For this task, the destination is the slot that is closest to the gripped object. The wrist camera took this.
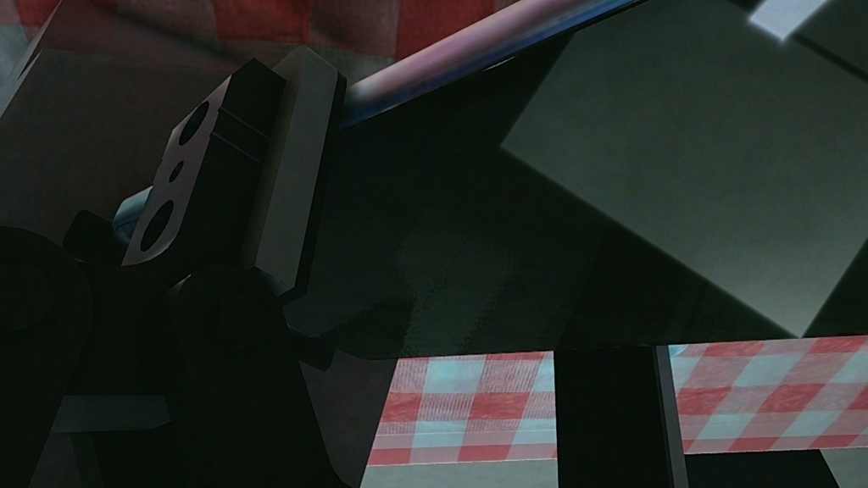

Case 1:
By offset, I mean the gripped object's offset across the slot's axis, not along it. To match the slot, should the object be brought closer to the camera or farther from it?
Closer
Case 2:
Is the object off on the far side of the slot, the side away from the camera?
Yes
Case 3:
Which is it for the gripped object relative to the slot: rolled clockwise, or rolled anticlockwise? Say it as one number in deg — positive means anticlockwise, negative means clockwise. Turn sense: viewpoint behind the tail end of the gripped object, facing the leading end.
0
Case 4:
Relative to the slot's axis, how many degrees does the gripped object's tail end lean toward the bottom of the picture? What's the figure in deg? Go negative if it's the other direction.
-1
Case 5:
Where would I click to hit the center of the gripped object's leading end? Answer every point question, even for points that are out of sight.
[252, 291]
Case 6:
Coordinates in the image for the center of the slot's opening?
[216, 298]
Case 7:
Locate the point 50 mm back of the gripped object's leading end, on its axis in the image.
[373, 267]
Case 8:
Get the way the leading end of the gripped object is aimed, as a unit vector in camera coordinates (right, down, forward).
[-0.66, 0.15, 0.73]
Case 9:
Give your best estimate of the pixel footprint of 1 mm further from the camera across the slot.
3.6
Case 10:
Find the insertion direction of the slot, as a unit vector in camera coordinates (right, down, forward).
[-0.66, 0.14, 0.74]
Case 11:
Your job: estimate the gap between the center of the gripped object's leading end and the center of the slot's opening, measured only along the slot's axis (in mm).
16.6 mm
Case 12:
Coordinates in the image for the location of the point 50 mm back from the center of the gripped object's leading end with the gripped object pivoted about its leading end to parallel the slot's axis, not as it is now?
[373, 269]
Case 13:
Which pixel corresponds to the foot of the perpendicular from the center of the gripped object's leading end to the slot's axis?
[246, 293]
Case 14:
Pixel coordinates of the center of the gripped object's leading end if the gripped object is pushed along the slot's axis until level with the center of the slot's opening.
[222, 297]
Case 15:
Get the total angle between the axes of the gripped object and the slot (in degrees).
1°
